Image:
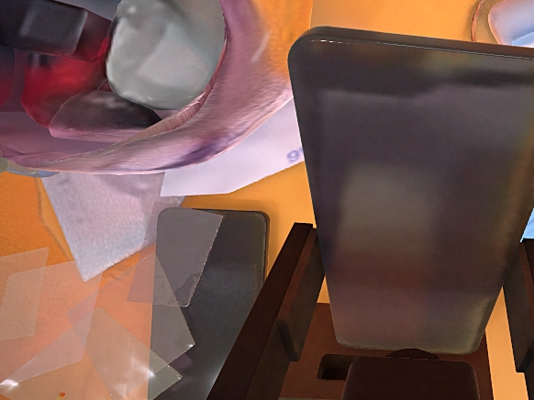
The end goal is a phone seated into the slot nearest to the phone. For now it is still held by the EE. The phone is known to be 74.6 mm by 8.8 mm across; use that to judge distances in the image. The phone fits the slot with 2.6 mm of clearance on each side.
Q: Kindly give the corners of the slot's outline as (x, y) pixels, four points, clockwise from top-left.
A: (322, 353), (457, 360), (458, 386), (315, 378)
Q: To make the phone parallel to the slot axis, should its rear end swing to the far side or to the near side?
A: far side
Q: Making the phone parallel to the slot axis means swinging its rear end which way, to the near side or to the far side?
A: far side
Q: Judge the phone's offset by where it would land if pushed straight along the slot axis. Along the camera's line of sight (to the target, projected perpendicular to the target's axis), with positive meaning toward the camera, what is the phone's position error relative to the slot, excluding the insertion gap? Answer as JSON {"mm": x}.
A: {"mm": -1.7}
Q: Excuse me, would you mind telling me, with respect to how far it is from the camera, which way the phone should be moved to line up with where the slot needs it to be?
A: Nearer the camera
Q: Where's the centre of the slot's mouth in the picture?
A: (389, 369)
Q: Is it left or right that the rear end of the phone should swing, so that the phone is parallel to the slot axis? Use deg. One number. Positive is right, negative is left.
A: 1
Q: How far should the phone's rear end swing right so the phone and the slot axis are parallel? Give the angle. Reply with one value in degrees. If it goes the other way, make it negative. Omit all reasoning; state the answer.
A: 1
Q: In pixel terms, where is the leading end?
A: (407, 343)
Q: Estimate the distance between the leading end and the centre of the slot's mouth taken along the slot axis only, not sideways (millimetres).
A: 24.9
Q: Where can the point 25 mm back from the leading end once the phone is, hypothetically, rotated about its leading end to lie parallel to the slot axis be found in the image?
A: (410, 316)
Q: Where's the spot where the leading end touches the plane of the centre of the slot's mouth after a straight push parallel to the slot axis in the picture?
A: (404, 367)
